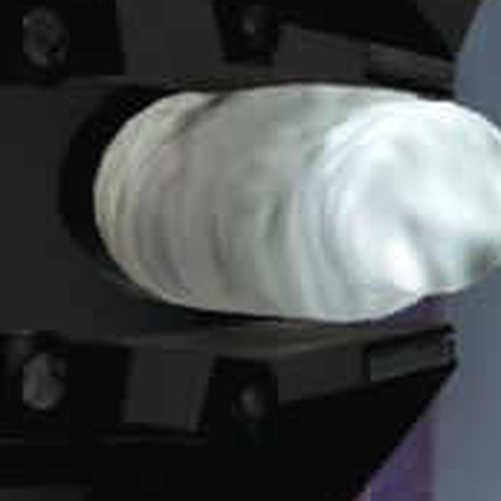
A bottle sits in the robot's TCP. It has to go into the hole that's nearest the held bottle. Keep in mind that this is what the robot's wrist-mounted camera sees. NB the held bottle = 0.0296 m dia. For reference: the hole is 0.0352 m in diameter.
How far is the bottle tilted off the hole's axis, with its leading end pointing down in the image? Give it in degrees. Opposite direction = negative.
12
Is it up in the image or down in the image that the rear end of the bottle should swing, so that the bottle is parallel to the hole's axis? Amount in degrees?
down, 12 deg
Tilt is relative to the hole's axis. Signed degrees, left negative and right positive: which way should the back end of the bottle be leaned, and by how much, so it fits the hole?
-14°
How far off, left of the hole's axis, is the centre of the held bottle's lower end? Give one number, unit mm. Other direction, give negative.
2
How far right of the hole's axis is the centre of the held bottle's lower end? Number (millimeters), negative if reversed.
-2
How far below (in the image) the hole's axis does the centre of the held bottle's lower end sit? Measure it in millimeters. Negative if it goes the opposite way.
0
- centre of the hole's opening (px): (209, 185)
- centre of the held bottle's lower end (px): (208, 199)
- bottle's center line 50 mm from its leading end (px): (421, 197)
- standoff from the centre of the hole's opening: 6 mm
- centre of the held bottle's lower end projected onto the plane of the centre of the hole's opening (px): (197, 189)
